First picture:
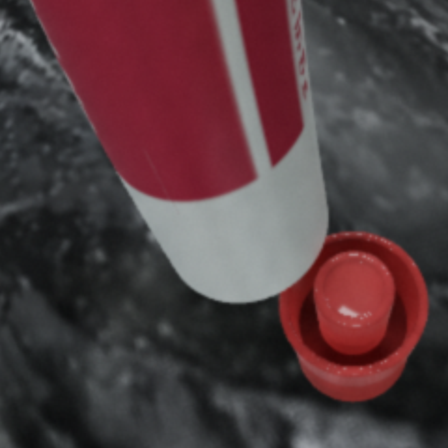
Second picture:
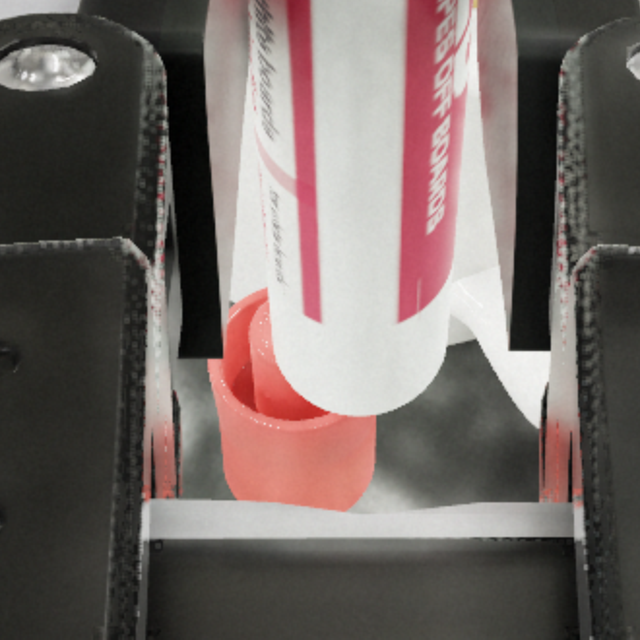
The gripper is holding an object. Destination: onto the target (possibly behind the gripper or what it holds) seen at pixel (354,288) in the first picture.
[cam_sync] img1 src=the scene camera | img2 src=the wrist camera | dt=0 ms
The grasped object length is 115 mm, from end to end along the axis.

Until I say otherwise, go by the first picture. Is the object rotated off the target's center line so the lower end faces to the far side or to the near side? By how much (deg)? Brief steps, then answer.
If it were straight, the object would be seen about 25° from end-on
It's seen about 32° from end-on
Its tail end leans 32 - 25 = 7° to the far side, so its lower end points to the near side
Final answer: Near side, 7°
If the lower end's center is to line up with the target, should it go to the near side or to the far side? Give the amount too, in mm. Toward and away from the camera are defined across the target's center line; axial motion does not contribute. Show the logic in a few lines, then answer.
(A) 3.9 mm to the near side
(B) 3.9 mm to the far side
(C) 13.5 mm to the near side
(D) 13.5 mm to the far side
The first picture: lower end at (247, 227), target at (354, 288)
The second picture: lower end at (360, 338), target at (295, 328)
Let g be the gap along the axis, d the offset away from the first picture's camera, and s the offset to the right in the first picture
s ≈ -10.7 mm
In the first picture it looks 5.6 mm out along the axis: 0.33 g + 0.93 d + 0.19 s = 5.6
In the second picture it looks -1.3 mm out along the axis: 0.55 g - 0.67 d + 0.5 s = -1.3
Solving: g = 12.1 mm, d = 3.9 mm
Final answer: A
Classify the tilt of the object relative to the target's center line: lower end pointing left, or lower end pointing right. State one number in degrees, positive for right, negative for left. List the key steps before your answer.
Lower end at (247, 227)
20 mm back along its center line: (203, 100)
If it were straight, that would be at (220, 120)
The difference has a component of 16.9 px left
At about 12.65 px/mm, that's 16.9 / 12.65 = 1.3 mm
Its tail end leans asin(1.3 / 20) = 4° that way, so its lower end points right
Final answer: 4
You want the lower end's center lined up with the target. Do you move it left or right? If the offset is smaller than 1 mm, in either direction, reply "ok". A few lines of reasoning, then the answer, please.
Lower end at (247, 227), target at (354, 288)
Gap along the axis ≈ 12.1 mm
Pushed straight on, it lands at (260, 270)
Its miss has a component of 90.7 px left
Scale that way ≈ 8.47 px/mm
Offset = 90.7 / 8.47 = 10.7 mm
Final answer: Right
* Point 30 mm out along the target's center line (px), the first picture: (361, 161)
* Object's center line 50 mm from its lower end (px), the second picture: (359, 56)
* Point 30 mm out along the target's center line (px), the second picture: (290, 149)
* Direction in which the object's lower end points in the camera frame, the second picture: [-0.04, 0.54, 0.84]
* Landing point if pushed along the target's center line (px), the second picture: (359, 404)
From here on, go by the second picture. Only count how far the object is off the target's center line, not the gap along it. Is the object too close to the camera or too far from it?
Too close
